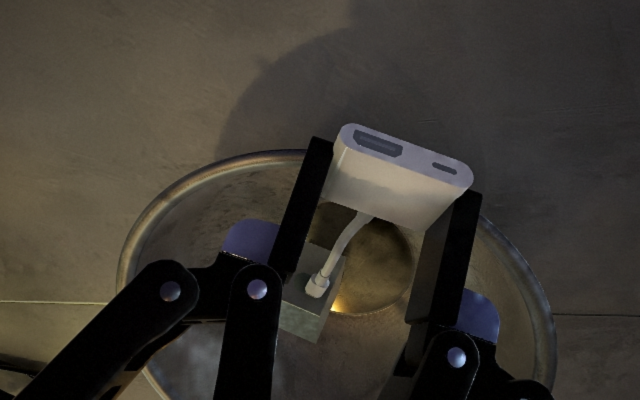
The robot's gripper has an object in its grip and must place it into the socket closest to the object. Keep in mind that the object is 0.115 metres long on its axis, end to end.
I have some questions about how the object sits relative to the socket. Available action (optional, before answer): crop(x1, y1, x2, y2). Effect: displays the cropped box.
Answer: crop(260, 240, 360, 340)
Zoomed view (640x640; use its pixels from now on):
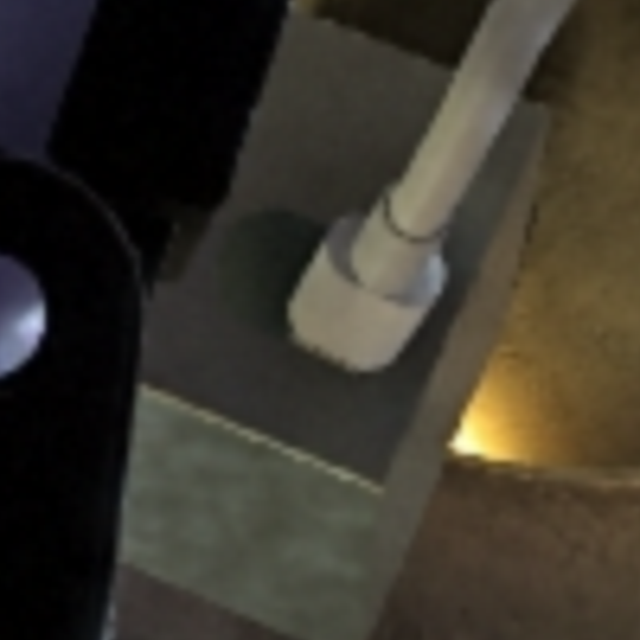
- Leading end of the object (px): (326, 354)
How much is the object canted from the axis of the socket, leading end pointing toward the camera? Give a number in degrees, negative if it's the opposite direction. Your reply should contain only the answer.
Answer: -4
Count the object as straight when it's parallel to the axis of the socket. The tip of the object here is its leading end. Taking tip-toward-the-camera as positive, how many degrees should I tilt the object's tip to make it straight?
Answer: 4 degrees
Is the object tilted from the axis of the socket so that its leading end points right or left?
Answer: Left
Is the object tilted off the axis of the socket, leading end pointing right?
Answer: No
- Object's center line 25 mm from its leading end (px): (407, 235)
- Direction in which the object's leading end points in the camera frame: [-0.23, 0.49, 0.84]
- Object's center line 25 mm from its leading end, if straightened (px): (339, 202)
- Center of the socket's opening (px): (297, 279)
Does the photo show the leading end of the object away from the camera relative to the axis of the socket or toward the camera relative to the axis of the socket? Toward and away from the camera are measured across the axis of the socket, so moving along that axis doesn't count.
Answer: Toward
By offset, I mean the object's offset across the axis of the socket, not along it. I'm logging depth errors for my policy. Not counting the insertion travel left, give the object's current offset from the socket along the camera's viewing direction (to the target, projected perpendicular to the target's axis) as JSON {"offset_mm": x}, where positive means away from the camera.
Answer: {"offset_mm": -6}
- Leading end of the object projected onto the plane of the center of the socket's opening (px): (325, 363)
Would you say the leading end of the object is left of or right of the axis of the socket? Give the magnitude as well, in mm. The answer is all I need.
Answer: Right, 3 mm
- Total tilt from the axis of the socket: 11 degrees
